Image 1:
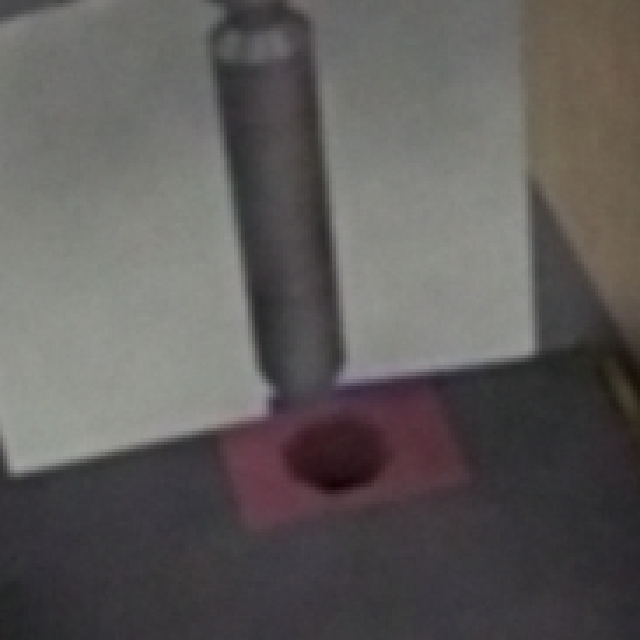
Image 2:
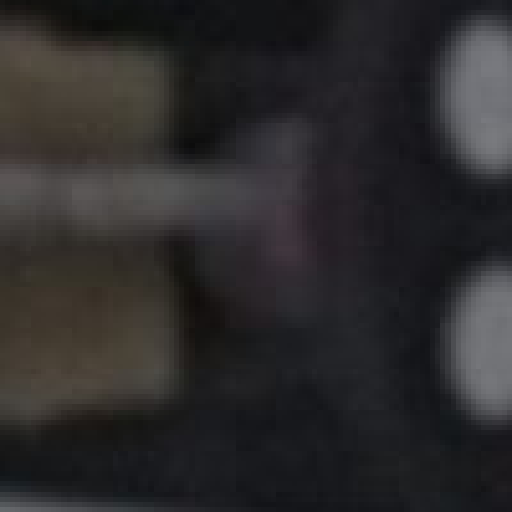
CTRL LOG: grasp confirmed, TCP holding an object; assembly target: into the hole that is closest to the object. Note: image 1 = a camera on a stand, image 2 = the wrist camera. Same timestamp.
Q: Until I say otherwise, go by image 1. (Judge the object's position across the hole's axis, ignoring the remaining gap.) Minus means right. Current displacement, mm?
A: 1.7 mm
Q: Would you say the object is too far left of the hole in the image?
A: Yes
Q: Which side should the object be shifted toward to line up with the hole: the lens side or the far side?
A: the far side
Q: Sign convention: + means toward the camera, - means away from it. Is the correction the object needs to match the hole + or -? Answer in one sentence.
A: The correction is -.
